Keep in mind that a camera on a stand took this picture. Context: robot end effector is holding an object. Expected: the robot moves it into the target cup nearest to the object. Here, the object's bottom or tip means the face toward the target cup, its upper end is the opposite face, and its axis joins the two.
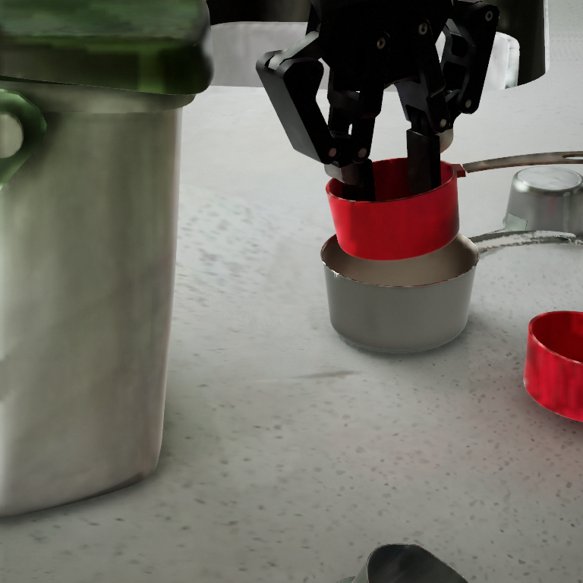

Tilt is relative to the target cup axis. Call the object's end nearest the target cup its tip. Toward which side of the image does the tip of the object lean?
Right

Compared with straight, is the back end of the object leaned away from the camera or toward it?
Away from the camera

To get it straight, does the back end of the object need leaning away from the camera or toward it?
Toward the camera
